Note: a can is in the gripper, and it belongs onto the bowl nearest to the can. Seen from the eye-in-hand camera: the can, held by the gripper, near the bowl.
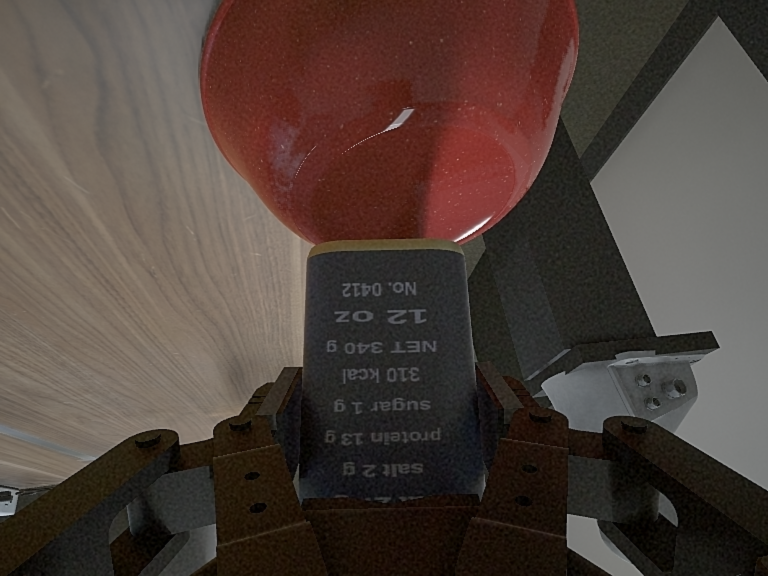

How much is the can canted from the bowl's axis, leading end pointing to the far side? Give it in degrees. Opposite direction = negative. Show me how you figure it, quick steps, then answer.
If it were straight, the can would be seen about 62° from end-on
It's seen about 77° from end-on
Its tail end leans 77 - 62 = 15° to the far side, so its leading end points to the near side
=> -15
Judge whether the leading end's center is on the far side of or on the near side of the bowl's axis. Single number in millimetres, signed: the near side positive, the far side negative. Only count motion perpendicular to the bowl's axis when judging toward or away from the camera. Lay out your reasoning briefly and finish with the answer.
Leading end at (384, 275), bowl at (411, 205)
Gap along the axis ≈ 30.3 mm
Pushed straight on, it lands at (373, 209)
Its miss has a component of 3.4 px to the near side
Scale that way ≈ 1.48 px/mm
Offset = 3.4 / 1.48 = 2.3 mm
=> +2.3
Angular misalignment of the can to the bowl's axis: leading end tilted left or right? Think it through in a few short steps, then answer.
Leading end at (384, 275)
50 mm back along its center line: (388, 413)
If it were straight, that would be at (407, 409)
The difference has a component of 22.1 px left
At about 2.96 px/mm, that's 22.1 / 2.96 = 7.5 mm
Its tail end leans asin(7.5 / 50) = 9° that way, so its leading end points right
=> right
